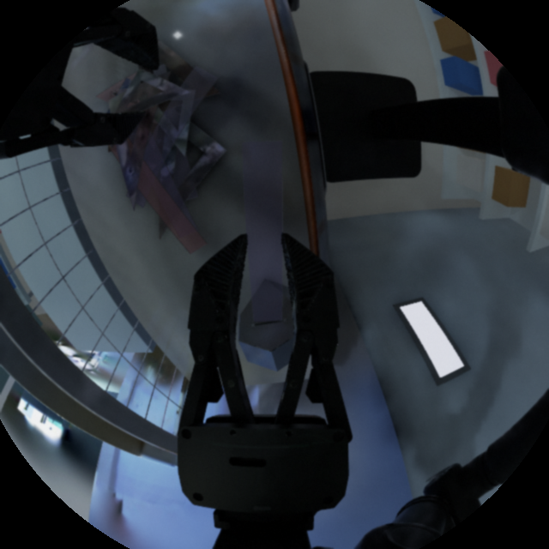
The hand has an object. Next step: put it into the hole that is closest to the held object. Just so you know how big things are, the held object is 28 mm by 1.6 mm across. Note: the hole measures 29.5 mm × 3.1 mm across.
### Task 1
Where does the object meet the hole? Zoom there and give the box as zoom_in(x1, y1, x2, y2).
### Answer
zoom_in(180, 200, 320, 340)
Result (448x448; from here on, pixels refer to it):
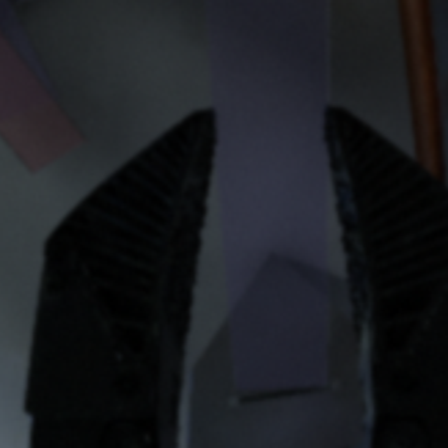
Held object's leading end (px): (281, 389)
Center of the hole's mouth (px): (284, 393)
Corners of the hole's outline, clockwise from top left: (237, 397), (330, 382), (331, 389), (238, 404)
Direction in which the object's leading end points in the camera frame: [0.01, 0.86, 0.50]
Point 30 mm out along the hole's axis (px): (266, 322)
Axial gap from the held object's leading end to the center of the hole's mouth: 2.6 mm
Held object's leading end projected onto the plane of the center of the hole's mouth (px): (282, 394)
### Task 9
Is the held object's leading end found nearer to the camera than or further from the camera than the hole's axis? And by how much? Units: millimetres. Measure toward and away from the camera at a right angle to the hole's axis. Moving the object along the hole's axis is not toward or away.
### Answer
0.4 mm nearer
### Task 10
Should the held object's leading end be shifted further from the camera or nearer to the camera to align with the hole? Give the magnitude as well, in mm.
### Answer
0.4 mm further
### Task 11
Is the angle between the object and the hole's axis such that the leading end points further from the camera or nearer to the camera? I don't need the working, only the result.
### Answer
Nearer
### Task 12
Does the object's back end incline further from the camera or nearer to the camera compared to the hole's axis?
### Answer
Further
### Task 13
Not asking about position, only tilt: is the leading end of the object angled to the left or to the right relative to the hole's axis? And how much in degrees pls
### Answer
8.8 deg left
